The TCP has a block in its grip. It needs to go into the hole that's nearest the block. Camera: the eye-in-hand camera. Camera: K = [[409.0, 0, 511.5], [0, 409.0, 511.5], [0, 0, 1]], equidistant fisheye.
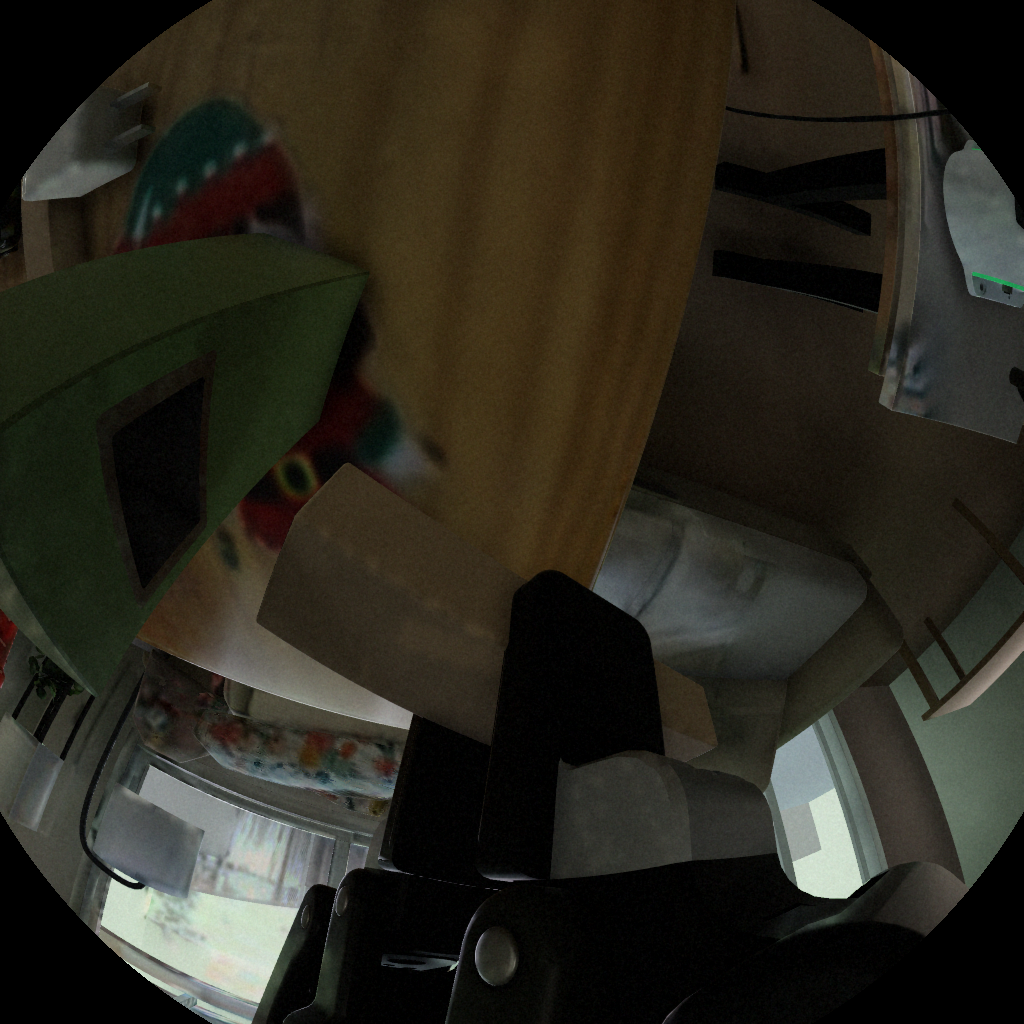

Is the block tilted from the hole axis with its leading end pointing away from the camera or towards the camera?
Towards
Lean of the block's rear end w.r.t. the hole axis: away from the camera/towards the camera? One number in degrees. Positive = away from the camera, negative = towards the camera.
4.0
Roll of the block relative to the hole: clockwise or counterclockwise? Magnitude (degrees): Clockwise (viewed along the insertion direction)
Clockwise, 3.7 deg
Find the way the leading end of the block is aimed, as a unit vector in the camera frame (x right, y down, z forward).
[-0.79, -0.55, -0.26]
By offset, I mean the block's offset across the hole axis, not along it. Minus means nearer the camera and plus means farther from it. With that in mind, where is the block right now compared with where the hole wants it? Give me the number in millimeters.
+7.6 mm
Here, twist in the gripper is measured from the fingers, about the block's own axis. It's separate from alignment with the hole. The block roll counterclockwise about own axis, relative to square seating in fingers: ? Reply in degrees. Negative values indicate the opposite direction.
-3.1
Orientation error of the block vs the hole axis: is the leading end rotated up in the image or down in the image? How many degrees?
Up, 8.2 deg
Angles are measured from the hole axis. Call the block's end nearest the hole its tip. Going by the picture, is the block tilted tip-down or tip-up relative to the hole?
tip-up
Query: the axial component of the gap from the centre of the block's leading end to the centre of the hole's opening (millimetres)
18.1 mm
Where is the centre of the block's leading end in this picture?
(294, 545)
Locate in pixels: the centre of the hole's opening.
(164, 488)
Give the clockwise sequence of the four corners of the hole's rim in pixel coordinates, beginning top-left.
(111, 435), (205, 375), (200, 521), (143, 590)
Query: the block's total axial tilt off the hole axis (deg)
9.1 deg
